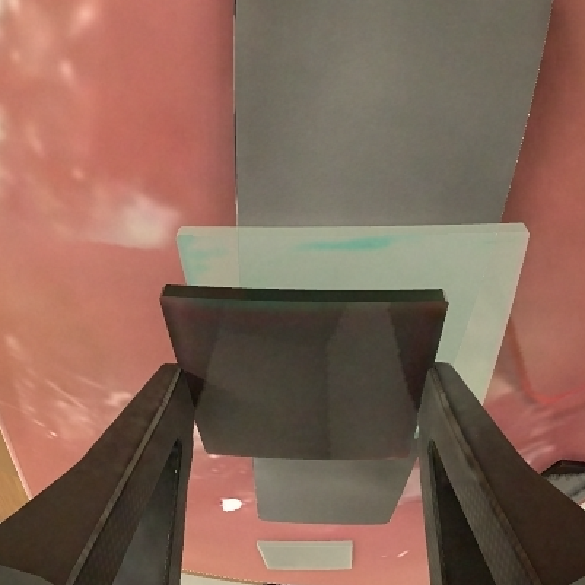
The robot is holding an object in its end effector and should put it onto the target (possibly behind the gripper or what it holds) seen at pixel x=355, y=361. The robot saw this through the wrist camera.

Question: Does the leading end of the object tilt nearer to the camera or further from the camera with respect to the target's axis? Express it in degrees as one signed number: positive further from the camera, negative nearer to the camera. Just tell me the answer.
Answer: 0
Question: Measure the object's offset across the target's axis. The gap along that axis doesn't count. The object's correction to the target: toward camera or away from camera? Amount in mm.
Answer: Away from camera, 6.0 mm.
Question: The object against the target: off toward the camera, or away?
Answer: toward the camera
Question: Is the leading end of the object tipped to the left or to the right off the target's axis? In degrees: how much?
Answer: 0°
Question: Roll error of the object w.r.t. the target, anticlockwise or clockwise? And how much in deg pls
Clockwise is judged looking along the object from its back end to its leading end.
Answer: Clockwise, 2°
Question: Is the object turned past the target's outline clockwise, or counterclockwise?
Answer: clockwise
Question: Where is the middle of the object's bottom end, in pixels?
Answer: (305, 386)
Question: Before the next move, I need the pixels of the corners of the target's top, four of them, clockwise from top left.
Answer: (173, 235), (535, 224), (473, 432), (231, 442)
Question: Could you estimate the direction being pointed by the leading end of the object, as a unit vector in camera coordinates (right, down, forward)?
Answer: [-0.03, -0.49, 0.87]
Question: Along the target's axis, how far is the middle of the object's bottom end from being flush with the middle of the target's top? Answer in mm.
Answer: 11.1 mm
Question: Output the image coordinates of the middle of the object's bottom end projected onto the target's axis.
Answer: (358, 401)
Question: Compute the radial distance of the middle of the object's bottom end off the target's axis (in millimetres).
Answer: 12.5 mm
